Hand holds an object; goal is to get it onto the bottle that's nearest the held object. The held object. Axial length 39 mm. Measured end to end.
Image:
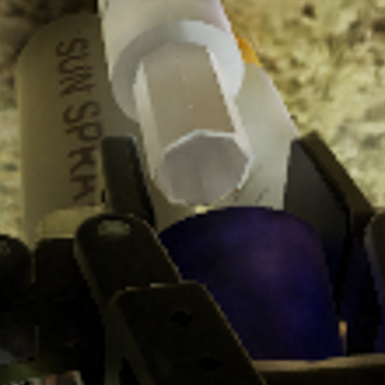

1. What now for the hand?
Tilt the object's back end 4° right and 4° closer to the camera, pivoting on its leading end. Move the object 9.8 mm farther from the camera. Then guide it straight on.

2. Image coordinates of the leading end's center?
(229, 265)

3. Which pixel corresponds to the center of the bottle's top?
(202, 169)

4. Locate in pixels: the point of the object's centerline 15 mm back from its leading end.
(239, 334)

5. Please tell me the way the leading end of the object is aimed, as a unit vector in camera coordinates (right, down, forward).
[0.02, -0.68, 0.73]

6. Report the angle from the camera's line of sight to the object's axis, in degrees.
54°

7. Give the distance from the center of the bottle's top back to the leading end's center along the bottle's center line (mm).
37.7 mm

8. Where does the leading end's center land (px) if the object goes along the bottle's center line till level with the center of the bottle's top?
(196, 137)

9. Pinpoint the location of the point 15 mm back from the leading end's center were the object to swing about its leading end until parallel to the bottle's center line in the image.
(244, 329)
